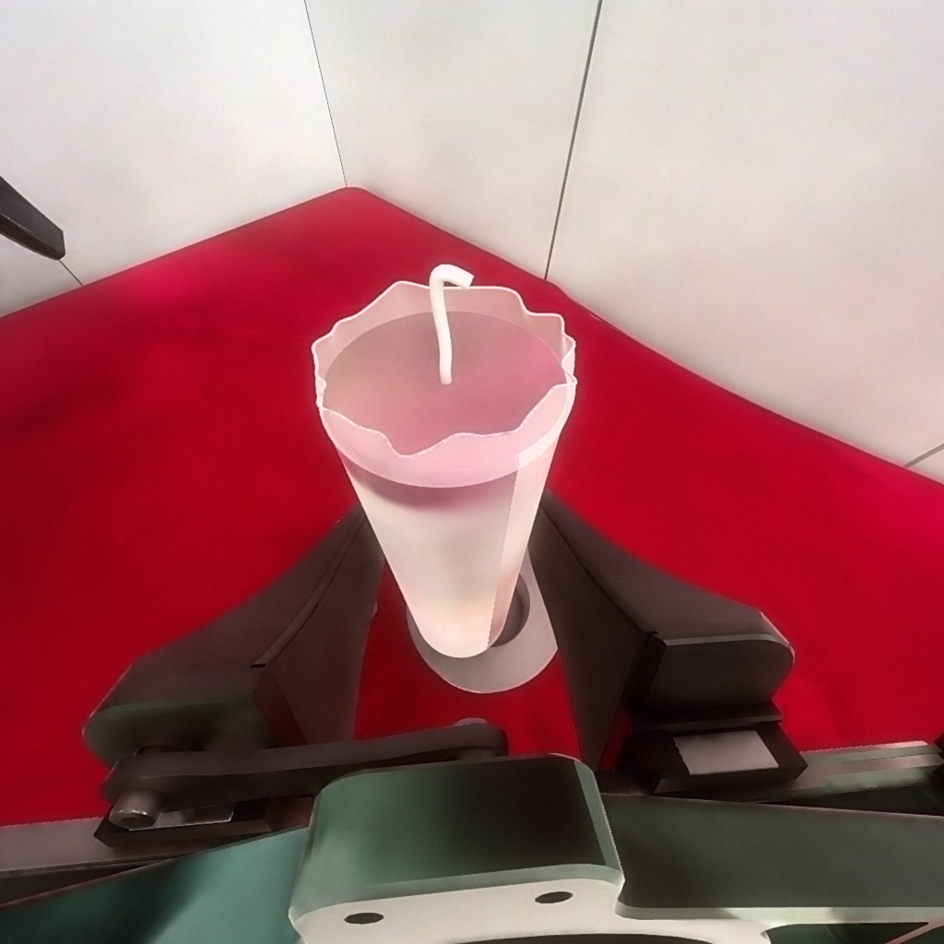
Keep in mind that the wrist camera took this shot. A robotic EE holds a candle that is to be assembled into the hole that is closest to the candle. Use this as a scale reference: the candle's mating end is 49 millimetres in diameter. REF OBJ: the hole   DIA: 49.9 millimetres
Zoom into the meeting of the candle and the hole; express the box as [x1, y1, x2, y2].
[250, 370, 640, 760]
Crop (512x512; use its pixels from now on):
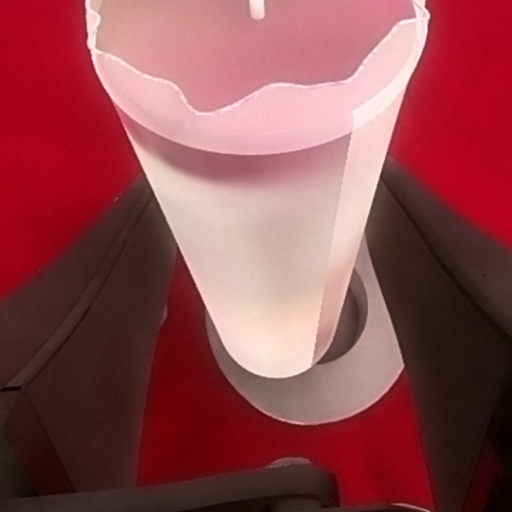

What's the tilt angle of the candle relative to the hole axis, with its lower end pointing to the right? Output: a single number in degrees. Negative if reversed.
1

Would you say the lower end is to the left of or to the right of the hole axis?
Left

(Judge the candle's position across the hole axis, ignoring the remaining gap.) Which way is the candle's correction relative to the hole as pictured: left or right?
Right

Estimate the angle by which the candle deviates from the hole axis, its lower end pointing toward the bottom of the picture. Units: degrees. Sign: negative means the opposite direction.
5

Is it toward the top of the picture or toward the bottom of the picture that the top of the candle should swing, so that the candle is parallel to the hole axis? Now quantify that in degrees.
5° down

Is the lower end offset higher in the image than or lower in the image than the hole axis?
Lower

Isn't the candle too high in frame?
No

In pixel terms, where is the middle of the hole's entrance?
[310, 301]

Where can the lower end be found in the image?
[277, 313]

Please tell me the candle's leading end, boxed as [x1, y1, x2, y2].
[218, 256, 336, 378]

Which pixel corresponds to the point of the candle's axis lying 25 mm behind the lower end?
[275, 293]

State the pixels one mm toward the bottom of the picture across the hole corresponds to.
2.4

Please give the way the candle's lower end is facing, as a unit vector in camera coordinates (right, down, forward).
[-0.01, 0.59, 0.81]

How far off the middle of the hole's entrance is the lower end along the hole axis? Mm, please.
Unclear from nearly end-on: probably 2 to 25 mm. A side view would help.

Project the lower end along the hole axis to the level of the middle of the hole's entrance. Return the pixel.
[277, 317]
